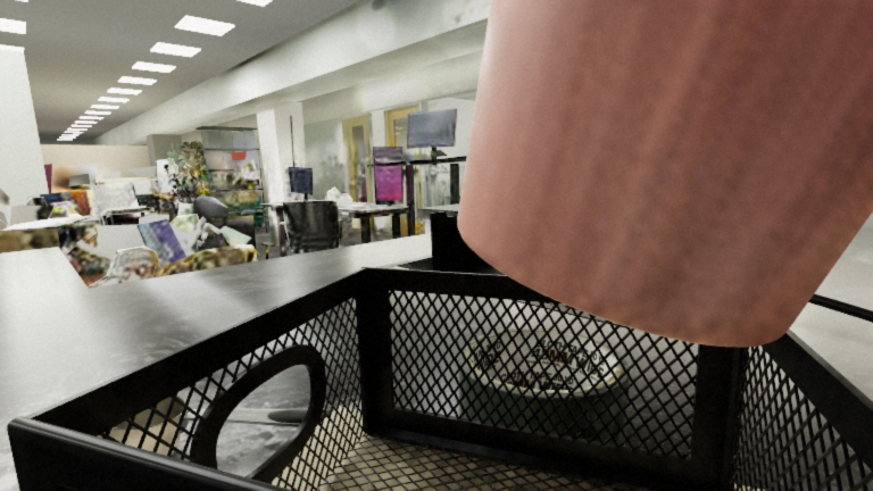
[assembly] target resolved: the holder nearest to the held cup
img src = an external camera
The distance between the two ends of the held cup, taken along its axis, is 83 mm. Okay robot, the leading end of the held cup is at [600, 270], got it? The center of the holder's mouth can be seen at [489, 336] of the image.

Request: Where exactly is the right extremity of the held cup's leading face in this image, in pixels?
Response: [757, 317]

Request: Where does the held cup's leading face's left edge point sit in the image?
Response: [459, 228]

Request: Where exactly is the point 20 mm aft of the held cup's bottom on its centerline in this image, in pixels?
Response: [638, 166]

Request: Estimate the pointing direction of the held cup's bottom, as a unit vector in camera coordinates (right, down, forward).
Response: [-0.23, 0.93, 0.29]

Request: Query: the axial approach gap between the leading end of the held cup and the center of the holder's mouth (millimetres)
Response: 12.9

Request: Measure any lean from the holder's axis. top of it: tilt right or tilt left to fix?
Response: left

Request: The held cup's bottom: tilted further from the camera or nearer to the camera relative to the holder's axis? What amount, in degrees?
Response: 3° further
